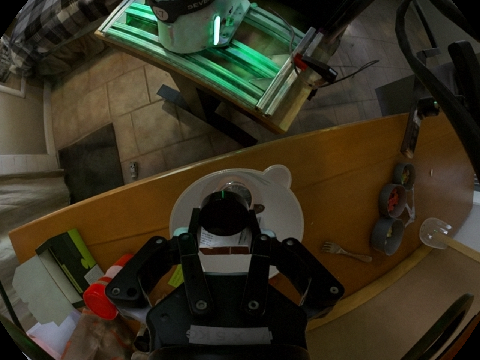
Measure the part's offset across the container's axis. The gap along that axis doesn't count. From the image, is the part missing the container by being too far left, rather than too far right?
Yes
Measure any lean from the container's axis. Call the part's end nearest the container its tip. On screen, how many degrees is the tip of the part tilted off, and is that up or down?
25.2°, up
